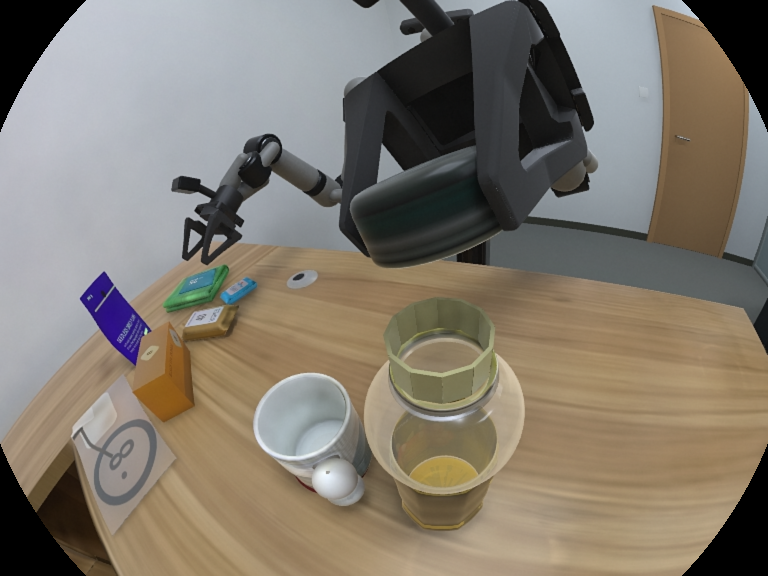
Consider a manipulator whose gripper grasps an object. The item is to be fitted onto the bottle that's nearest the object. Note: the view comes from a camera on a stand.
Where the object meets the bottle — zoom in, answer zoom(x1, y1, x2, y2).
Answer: zoom(220, 120, 560, 460)
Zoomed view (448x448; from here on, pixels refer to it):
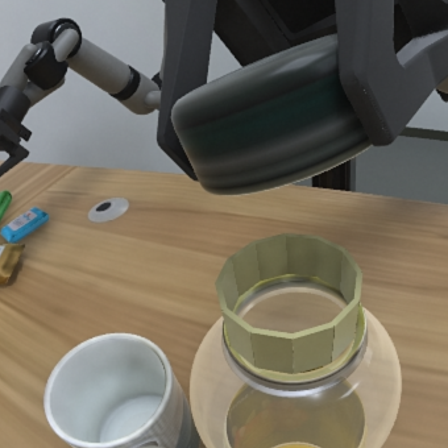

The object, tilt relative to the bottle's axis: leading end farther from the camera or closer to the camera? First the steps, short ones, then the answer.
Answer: If it were straight, the object would be seen about 66° from end-on
It's seen about 75° from end-on
Its top leans 75 - 66 = 9° farther from the camera, so its leading end points closer to the camera
=> Closer

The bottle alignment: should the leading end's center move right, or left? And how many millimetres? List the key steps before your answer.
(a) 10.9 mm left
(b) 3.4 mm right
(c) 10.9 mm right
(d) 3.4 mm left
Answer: Leading end at (295, 145), bottle at (289, 278)
Gap along the axis ≈ 31.6 mm
Pushed straight on, it lands at (302, 261)
Its miss has a component of 13.8 px right
Scale that way ≈ 4.06 px/mm
Offset = 13.8 / 4.06 = 3.4 mm
=> d

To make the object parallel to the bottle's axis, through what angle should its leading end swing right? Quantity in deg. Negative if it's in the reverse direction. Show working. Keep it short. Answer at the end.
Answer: Leading end at (295, 145)
10 mm back along its center line: (277, 99)
If it were straight, that would be at (291, 98)
The difference has a component of 14.2 px left
At about 5.11 px/mm, that's 14.2 / 5.11 = 2.8 mm
Its top leans asin(2.8 / 10) = 16° that way, so its leading end points right
=> -16

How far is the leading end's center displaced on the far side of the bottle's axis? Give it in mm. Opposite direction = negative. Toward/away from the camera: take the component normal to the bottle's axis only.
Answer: +5.7
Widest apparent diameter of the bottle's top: 147 px
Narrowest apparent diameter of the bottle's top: 103 px
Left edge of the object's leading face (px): (204, 179)
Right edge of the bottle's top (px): (362, 273)
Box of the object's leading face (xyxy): [202, 107, 394, 197]
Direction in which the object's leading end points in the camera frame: [0.41, 0.84, 0.36]
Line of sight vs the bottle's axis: 46 degrees
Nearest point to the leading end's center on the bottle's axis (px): (279, 158)
